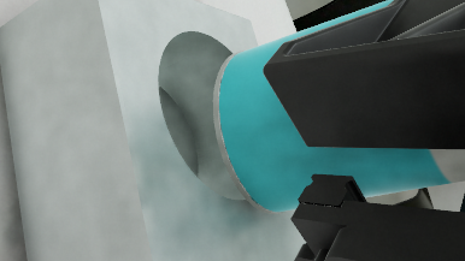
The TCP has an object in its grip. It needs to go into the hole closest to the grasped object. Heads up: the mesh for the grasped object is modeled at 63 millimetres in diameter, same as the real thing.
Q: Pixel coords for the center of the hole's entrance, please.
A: (222, 111)

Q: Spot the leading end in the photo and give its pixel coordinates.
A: (262, 129)

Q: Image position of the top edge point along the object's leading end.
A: (239, 51)

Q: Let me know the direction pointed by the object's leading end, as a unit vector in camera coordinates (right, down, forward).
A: [-0.85, 0.28, 0.45]

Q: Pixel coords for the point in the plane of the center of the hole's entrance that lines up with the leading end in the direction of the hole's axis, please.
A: (255, 132)

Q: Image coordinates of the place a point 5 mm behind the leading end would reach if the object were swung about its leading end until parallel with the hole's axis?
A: (273, 125)

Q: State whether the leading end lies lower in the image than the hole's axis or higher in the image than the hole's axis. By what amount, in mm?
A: 12 mm lower

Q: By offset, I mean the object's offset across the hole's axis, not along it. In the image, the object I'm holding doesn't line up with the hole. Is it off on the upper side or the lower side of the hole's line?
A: lower

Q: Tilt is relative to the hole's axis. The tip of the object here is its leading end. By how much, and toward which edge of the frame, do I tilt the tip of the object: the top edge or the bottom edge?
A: 6° toward the bottom edge

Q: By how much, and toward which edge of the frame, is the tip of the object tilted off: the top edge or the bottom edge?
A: 6° toward the top edge

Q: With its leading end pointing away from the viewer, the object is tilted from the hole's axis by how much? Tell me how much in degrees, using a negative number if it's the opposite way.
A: 1

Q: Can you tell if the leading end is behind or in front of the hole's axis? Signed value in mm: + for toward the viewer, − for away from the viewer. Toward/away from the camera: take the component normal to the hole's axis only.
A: -16

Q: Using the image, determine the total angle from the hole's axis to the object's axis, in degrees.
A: 6
